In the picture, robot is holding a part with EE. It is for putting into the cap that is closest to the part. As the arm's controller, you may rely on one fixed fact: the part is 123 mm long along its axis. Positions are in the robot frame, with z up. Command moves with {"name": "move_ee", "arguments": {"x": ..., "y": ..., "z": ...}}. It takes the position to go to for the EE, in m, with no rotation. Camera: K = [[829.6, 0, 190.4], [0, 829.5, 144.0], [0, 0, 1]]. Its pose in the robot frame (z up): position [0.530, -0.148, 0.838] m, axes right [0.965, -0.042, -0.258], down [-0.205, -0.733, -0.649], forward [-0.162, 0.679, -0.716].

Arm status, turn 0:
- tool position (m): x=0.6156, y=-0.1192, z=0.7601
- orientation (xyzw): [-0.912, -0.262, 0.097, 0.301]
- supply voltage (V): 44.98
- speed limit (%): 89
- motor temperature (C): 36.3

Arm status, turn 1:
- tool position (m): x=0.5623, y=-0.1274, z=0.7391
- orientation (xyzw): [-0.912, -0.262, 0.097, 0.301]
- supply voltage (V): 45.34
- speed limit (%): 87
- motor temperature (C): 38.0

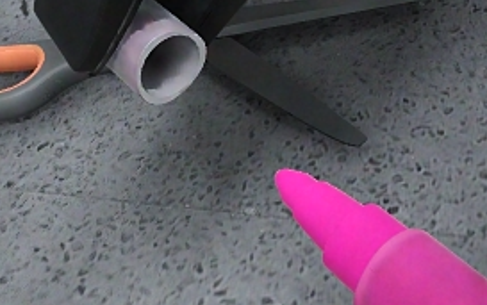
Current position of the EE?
x=0.5623, y=-0.1274, z=0.7391

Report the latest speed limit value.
87%
